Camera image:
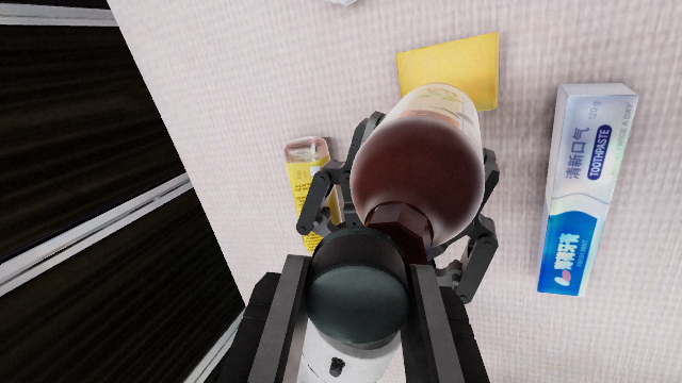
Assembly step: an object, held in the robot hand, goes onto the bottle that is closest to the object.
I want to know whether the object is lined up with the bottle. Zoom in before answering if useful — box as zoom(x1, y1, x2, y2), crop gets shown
zoom(290, 160, 490, 360)
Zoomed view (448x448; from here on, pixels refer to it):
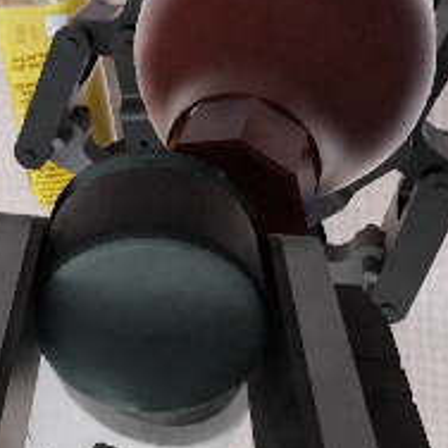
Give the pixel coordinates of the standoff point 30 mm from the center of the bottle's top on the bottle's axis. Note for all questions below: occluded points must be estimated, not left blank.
[174, 369]
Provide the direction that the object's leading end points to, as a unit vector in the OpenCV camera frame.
[0.06, -0.41, 0.91]
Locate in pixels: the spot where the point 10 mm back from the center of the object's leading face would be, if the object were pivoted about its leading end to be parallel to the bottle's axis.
[130, 289]
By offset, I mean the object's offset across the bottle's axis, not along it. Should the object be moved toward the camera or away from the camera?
toward the camera
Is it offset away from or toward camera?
Away
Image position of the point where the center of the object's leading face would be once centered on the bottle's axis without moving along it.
[214, 241]
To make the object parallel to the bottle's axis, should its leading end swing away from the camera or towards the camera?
towards
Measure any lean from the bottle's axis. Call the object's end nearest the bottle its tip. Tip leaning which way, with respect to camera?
Away from the camera.
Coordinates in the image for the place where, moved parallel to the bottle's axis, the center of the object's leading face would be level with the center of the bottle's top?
[166, 205]
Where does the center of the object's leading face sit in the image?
[152, 239]
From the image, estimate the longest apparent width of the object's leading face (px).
210
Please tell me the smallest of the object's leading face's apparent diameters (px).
170
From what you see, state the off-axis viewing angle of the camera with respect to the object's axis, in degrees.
38
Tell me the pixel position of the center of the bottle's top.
[225, 206]
